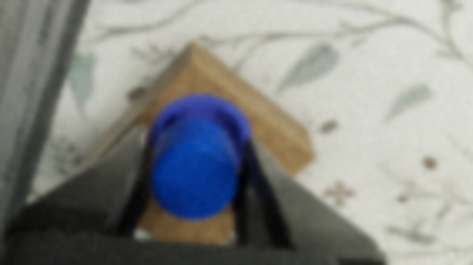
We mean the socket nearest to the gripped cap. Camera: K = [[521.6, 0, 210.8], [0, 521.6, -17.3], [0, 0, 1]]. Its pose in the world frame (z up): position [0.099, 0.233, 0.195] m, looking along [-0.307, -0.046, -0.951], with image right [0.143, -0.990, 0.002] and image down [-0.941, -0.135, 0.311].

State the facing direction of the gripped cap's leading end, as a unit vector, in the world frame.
[-0.11, 0.01, -0.99]
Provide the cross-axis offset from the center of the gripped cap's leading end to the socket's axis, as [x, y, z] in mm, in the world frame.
[-0.2, -2.5, 0.0]
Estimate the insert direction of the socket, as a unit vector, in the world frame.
[0.00, 0.00, -1.00]
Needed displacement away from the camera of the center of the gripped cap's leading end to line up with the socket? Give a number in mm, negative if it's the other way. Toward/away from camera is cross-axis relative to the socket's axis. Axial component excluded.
0
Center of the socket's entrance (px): (201, 139)
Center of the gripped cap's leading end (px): (194, 156)
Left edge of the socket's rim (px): (160, 138)
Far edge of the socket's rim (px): (200, 173)
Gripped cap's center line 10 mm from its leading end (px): (194, 172)
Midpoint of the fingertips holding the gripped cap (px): (195, 152)
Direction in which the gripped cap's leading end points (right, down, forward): [-0.02, -0.20, 0.98]
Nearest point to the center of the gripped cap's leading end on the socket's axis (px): (200, 158)
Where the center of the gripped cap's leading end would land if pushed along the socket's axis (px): (195, 138)
